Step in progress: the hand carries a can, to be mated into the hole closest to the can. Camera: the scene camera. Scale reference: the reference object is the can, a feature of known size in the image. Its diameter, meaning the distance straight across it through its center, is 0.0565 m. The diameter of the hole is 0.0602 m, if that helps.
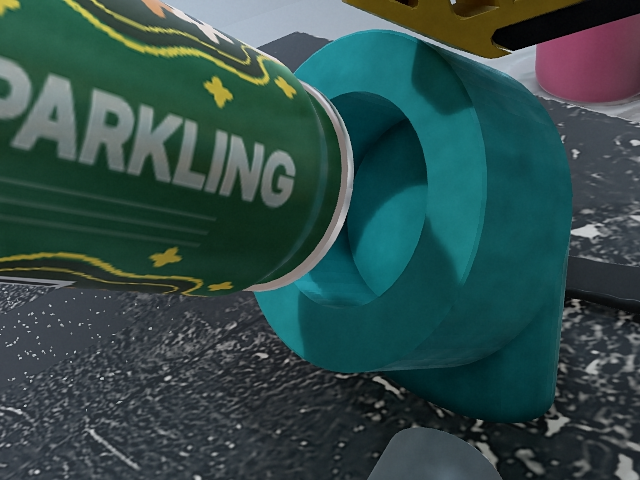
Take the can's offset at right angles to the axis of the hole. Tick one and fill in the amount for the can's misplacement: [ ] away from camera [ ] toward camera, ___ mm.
Toward camera, 4.9 mm

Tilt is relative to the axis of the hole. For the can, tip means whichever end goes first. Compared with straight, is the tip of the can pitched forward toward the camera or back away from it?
The tip is pitched back away from the camera.

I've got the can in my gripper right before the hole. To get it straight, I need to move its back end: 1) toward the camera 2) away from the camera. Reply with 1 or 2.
2

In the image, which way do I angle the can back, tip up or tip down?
Tip up

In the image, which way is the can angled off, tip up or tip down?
Tip down
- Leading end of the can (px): [262, 183]
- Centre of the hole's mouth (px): [342, 199]
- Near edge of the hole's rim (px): [425, 213]
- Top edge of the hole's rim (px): [360, 91]
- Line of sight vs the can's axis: 40°
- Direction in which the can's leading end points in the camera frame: [0.56, 0.10, 0.82]
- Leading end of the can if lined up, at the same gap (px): [249, 185]
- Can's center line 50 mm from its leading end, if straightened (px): [64, 151]
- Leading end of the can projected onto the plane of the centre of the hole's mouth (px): [355, 198]
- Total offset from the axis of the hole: 0.0050 m
